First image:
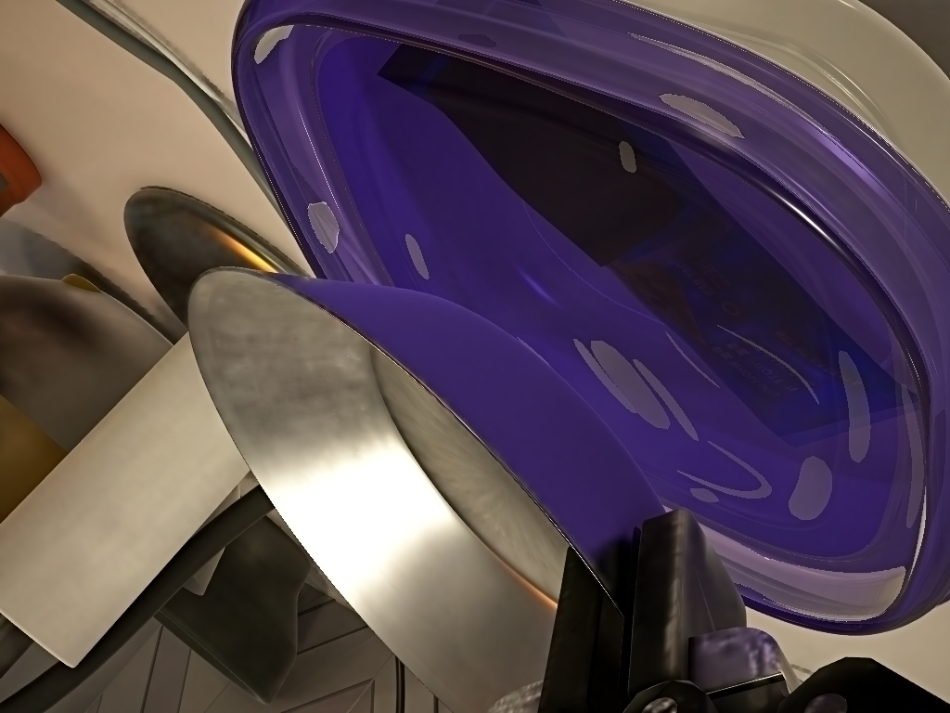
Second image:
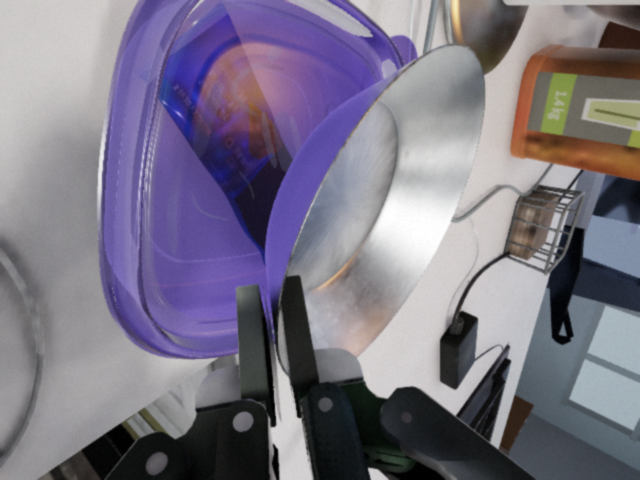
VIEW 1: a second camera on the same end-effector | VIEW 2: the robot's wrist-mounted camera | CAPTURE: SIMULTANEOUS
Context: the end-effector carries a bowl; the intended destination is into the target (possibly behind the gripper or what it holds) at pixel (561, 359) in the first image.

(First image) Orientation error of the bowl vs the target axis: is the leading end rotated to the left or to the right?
right

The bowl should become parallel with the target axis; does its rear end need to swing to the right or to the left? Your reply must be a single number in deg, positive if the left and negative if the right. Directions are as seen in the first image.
-9

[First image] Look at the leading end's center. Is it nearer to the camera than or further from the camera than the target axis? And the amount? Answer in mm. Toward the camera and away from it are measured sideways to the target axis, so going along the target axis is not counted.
nearer, 2.2 mm

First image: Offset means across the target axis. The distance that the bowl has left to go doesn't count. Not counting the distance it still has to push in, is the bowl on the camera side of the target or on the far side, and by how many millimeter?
On the camera side, 2.2 mm.

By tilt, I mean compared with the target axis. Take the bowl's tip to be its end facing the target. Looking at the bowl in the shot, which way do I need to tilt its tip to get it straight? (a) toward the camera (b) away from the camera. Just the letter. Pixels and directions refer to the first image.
a

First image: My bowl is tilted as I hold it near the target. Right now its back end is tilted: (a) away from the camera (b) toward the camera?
b

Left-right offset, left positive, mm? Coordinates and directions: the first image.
-7.0 mm

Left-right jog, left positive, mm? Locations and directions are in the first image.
7.0 mm
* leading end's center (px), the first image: [518, 471]
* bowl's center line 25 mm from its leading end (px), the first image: [428, 553]
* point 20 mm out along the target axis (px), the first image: [505, 430]
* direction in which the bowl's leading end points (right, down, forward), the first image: [0.70, -0.58, 0.42]
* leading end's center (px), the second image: [339, 202]
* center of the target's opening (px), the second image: [304, 190]
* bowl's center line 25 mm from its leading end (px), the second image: [390, 227]
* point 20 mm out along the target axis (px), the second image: [337, 201]
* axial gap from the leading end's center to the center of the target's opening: 26.0 mm
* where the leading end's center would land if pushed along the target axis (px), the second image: [294, 186]
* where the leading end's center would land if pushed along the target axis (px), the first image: [590, 377]
